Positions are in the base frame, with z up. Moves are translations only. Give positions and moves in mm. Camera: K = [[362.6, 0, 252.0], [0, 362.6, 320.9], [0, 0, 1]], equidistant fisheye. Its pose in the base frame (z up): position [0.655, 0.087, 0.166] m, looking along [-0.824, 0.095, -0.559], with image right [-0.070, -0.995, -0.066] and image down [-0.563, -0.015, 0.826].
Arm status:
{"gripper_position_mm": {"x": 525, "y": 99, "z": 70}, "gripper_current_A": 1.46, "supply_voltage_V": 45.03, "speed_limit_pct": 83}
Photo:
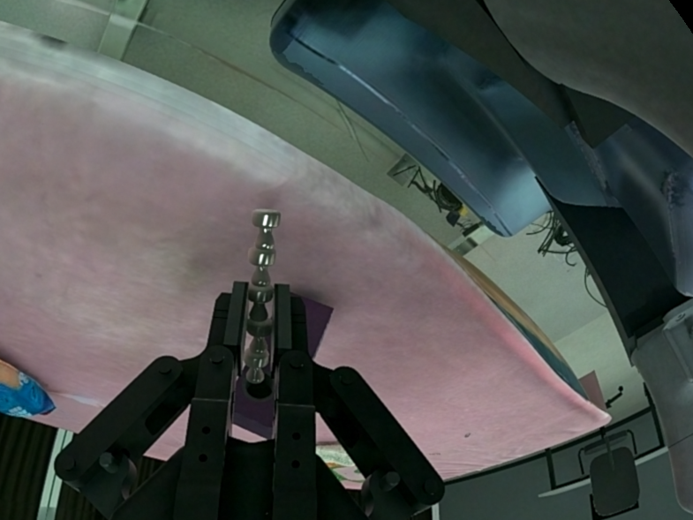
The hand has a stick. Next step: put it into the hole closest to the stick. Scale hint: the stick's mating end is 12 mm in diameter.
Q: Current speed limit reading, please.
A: 83%
